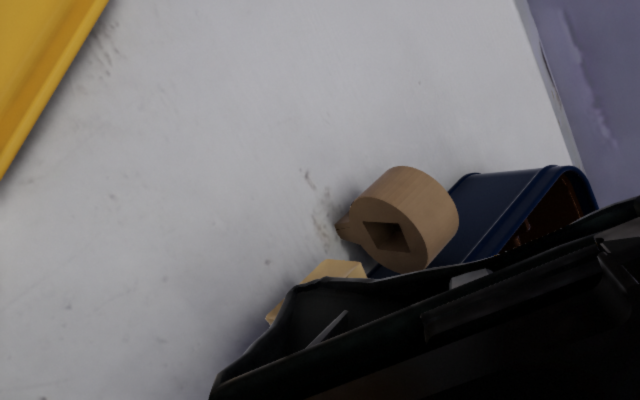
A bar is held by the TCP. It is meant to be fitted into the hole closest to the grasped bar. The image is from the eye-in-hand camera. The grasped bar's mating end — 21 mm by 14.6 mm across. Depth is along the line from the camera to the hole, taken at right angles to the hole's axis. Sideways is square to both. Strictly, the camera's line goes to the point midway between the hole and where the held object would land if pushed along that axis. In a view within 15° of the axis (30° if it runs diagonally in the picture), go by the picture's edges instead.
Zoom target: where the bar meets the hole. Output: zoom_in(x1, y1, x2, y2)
zoom_in(280, 150, 440, 310)
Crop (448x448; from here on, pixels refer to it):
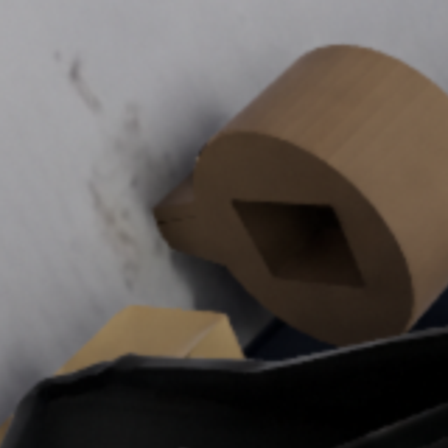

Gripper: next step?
Shift the bar 9.9 mm farther from the camera. Then slide it straight in.
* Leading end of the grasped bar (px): (199, 348)
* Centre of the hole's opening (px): (298, 243)
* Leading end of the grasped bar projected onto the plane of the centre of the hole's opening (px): (326, 218)
